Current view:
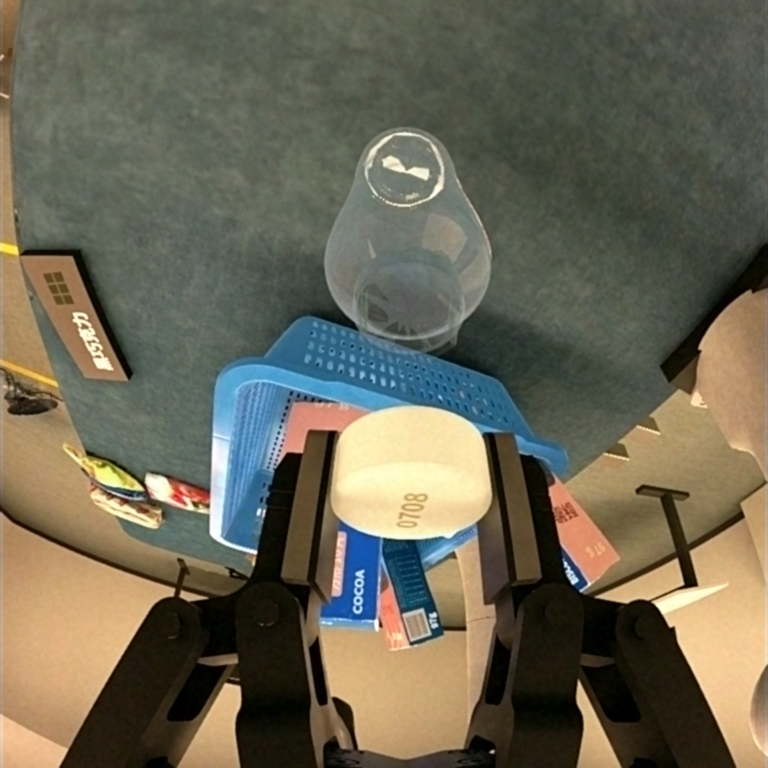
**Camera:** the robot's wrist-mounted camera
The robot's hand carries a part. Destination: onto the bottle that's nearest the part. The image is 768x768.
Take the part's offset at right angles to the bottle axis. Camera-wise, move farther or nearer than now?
Nearer
